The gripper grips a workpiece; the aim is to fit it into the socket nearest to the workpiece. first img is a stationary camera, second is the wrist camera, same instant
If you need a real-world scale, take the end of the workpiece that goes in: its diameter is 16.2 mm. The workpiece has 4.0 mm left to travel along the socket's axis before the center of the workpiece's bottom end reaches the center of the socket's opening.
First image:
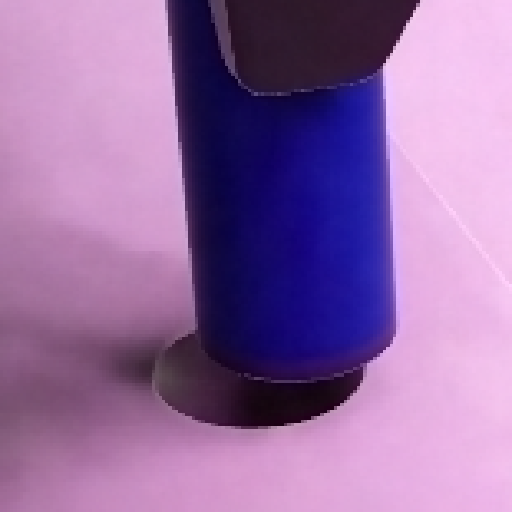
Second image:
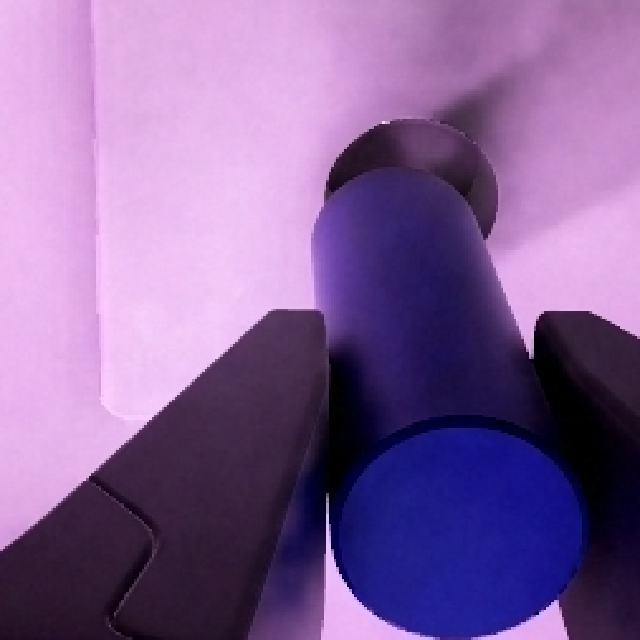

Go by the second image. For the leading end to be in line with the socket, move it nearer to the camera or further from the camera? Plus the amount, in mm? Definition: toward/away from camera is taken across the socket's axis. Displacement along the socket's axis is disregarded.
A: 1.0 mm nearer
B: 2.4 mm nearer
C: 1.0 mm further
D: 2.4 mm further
B
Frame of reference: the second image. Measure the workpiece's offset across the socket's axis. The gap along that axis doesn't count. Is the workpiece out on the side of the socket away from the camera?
Yes
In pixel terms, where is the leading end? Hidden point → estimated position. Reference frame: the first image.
(298, 331)
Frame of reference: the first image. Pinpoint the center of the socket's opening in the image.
(259, 369)
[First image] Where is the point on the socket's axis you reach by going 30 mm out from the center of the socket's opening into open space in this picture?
(238, 42)
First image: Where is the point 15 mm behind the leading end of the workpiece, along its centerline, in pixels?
(288, 171)
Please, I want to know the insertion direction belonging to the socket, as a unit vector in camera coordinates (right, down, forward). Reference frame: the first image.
[-0.08, 0.83, 0.55]
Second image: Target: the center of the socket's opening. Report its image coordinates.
(411, 202)
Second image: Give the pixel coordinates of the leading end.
(395, 244)
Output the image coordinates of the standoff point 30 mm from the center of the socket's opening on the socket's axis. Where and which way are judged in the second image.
(443, 337)
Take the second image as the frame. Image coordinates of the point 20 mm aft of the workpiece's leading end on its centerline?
(412, 335)
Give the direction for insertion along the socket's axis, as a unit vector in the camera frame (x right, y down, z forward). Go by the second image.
[-0.01, -0.28, 0.96]
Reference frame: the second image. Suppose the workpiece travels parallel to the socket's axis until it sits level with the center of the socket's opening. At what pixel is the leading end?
(392, 229)
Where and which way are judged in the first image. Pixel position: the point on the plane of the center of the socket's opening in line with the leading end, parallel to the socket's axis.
(300, 373)
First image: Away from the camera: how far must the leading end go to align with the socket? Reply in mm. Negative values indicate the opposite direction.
0.9
